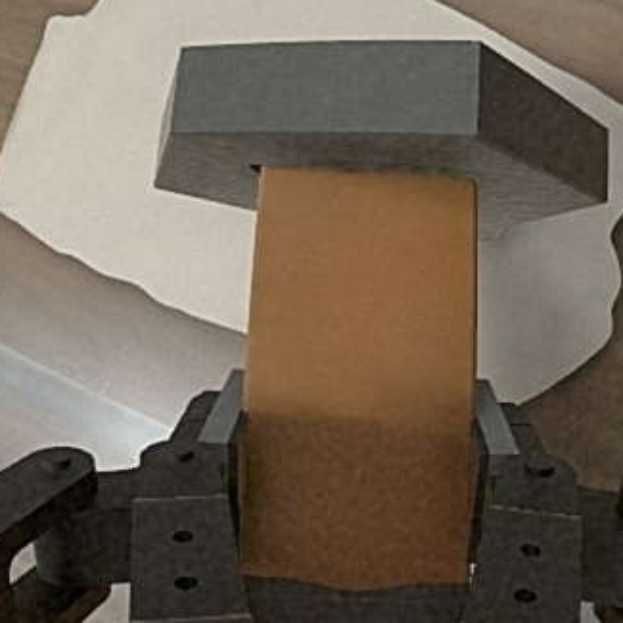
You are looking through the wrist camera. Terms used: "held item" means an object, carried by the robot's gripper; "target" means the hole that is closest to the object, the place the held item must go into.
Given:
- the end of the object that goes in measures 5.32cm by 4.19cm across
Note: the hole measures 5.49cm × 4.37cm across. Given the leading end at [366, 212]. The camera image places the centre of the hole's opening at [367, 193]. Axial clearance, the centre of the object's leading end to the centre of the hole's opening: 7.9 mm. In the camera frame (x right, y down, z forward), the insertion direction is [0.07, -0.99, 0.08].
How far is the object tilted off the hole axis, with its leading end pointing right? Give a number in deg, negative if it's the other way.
-0.2
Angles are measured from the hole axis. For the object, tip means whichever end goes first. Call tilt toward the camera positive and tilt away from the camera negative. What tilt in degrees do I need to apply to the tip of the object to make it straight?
+9.3°
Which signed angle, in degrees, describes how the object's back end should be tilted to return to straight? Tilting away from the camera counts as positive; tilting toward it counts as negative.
+9.3°
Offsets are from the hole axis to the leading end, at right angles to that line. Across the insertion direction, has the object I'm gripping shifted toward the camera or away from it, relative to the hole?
It has shifted toward the camera.
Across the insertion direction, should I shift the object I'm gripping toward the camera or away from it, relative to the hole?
I should shift it away from the camera.
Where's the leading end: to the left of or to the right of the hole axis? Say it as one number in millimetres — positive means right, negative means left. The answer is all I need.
0
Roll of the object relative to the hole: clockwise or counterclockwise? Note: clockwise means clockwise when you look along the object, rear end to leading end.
Clockwise
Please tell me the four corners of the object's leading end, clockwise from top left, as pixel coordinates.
[260, 160], [478, 175], [445, 252], [284, 241]
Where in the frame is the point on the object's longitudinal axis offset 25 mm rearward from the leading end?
[359, 322]
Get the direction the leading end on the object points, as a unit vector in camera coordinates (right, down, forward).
[0.07, -0.97, 0.24]
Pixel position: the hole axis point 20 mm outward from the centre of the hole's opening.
[361, 273]
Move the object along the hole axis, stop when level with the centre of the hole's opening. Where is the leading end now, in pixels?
[369, 178]
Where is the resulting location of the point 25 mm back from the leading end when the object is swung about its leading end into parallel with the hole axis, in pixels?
[358, 324]
